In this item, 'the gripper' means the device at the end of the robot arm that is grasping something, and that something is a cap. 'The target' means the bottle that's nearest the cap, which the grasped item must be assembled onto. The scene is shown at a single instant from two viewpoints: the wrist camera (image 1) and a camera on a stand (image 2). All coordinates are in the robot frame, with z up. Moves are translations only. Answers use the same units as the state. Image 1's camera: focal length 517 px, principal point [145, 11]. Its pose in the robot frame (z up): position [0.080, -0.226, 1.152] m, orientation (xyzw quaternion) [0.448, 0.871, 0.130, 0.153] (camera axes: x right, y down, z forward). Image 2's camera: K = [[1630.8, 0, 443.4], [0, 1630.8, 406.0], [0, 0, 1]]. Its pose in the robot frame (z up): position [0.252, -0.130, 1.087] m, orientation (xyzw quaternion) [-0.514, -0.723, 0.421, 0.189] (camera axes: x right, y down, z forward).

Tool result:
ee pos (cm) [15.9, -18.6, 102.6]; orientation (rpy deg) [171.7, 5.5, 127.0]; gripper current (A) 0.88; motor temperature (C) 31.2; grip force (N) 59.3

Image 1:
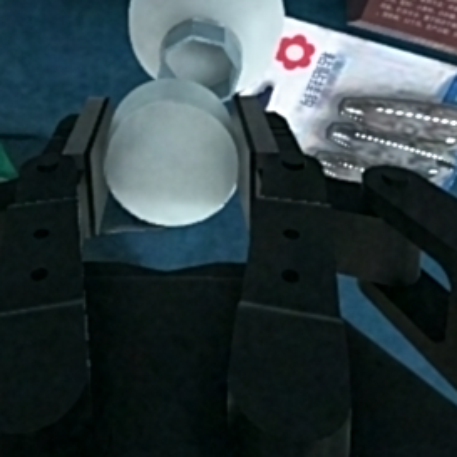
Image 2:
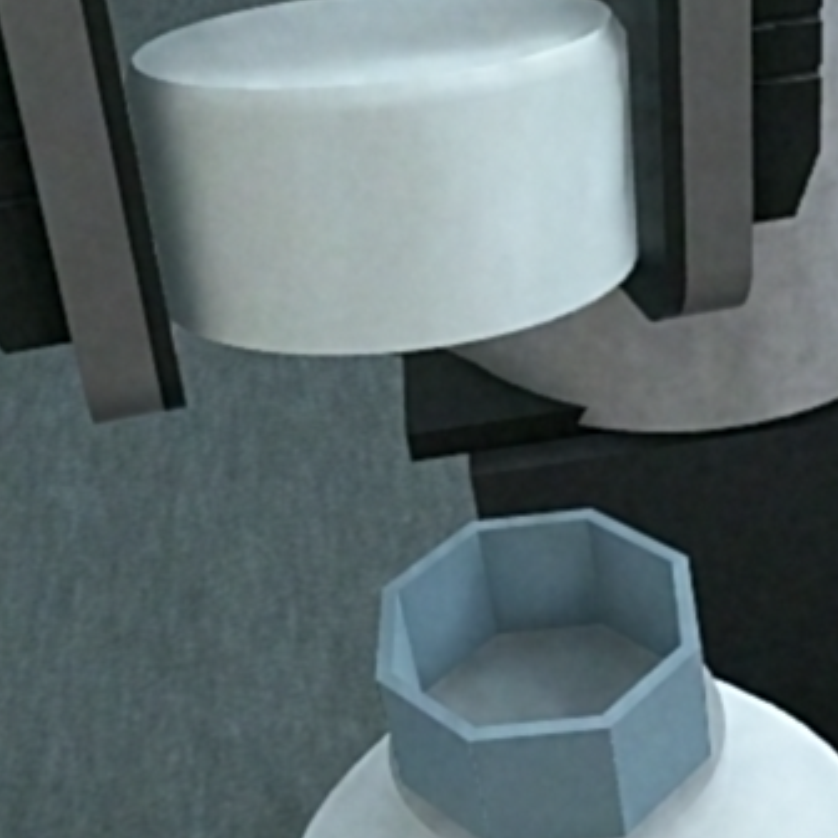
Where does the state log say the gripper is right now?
[15.9, -18.6, 102.6]
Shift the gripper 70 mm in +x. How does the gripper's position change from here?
[7.0, 0.0, 0.0]
